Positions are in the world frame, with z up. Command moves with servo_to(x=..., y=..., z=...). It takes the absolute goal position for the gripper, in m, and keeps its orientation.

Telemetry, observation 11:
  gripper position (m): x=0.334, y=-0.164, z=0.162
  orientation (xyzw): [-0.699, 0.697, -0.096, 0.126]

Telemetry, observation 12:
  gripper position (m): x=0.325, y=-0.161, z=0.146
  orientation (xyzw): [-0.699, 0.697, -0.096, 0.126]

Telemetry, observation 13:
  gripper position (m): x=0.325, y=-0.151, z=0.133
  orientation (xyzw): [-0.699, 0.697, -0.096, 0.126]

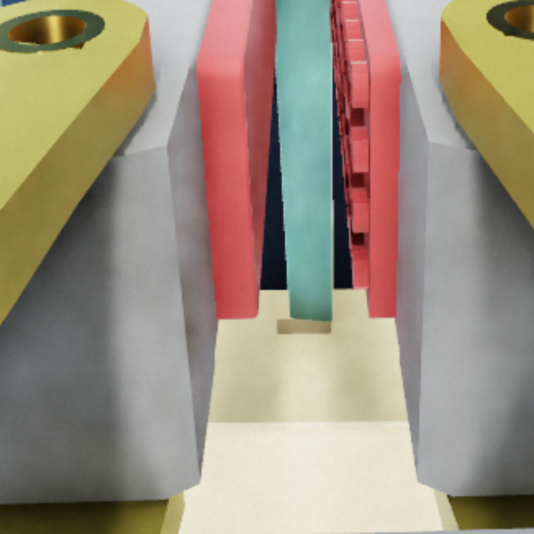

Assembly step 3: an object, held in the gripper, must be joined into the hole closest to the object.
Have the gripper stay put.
servo_to(x=0.325, y=-0.151, z=0.133)
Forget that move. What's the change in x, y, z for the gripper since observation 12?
x=0.000, y=0.010, z=-0.013
